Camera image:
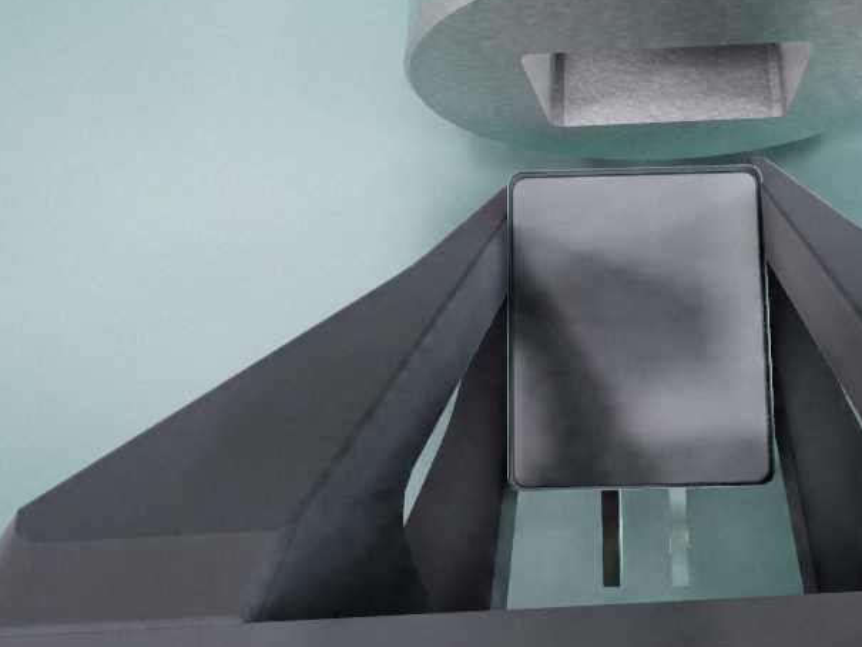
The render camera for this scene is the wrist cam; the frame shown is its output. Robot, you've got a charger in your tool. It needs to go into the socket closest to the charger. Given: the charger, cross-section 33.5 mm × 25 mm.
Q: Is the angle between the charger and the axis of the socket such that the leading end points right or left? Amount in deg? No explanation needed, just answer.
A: 1° right
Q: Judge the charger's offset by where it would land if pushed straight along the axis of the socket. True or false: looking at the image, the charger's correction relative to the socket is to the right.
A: True
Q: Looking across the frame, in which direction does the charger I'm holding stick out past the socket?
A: To the left.
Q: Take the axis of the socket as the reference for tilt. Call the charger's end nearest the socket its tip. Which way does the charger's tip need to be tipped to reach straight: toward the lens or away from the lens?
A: Away from the lens, by 10°.
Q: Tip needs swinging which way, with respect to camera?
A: Away from the camera.
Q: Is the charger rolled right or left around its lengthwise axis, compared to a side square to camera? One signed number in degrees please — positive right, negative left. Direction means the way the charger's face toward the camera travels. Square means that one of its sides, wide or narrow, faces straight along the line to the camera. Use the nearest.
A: -1
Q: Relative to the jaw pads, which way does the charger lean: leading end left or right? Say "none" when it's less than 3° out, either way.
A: none
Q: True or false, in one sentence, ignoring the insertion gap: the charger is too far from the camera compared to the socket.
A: True, it is too far from the camera.
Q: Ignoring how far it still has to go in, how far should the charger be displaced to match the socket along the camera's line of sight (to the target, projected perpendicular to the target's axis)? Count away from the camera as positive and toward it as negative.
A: -13.6 mm
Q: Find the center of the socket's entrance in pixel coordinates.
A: (667, 89)
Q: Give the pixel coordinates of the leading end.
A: (636, 175)
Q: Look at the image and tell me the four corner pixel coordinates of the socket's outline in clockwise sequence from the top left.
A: (517, 54), (816, 40), (785, 116), (551, 127)
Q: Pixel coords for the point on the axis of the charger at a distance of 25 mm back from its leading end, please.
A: (640, 352)
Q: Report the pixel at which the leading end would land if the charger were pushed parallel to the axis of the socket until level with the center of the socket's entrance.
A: (634, 124)
